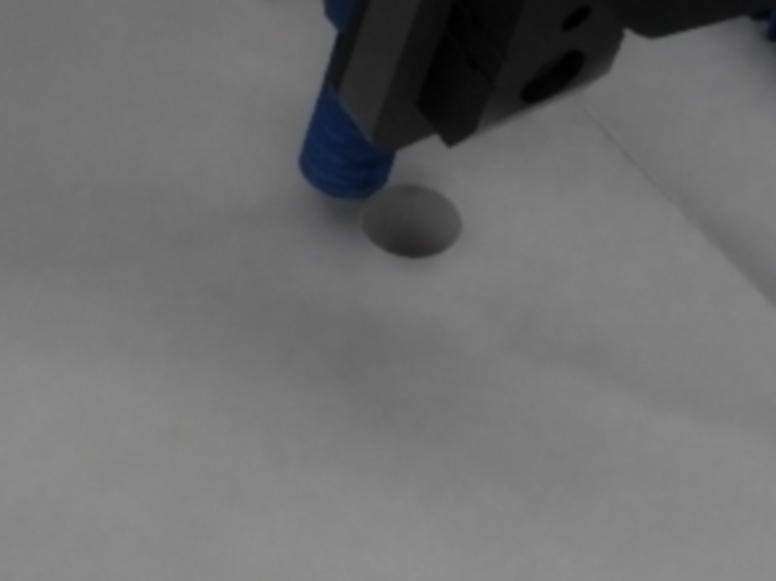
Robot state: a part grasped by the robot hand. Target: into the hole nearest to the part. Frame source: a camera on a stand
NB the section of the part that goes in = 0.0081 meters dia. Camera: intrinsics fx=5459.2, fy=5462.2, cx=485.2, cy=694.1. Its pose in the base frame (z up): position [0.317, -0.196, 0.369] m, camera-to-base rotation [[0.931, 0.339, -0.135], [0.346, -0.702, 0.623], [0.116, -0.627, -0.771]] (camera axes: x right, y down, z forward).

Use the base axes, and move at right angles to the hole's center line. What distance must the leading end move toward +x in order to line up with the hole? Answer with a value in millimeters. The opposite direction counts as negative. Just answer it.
6.8
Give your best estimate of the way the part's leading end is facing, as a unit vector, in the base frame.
[-0.12, 0.00, -0.99]
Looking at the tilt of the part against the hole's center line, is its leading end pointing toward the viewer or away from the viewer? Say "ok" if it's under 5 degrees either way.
ok
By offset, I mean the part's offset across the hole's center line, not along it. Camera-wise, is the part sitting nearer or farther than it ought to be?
farther
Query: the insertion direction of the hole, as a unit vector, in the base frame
[0.00, 0.00, -1.00]
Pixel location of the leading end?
(343, 166)
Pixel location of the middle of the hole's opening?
(410, 219)
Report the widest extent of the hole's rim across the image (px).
100 px
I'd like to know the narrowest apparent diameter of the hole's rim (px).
71 px
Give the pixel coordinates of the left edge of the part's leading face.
(298, 156)
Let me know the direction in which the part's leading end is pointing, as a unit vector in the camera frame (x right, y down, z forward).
[-0.23, 0.58, 0.78]
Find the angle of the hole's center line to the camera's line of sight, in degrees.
44 degrees
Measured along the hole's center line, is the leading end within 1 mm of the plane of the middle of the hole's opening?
No
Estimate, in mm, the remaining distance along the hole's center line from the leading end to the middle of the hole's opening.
3.8 mm
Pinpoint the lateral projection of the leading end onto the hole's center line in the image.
(415, 190)
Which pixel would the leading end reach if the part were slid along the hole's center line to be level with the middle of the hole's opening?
(339, 196)
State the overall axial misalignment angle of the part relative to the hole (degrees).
7 degrees
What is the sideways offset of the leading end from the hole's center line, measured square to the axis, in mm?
6.8 mm
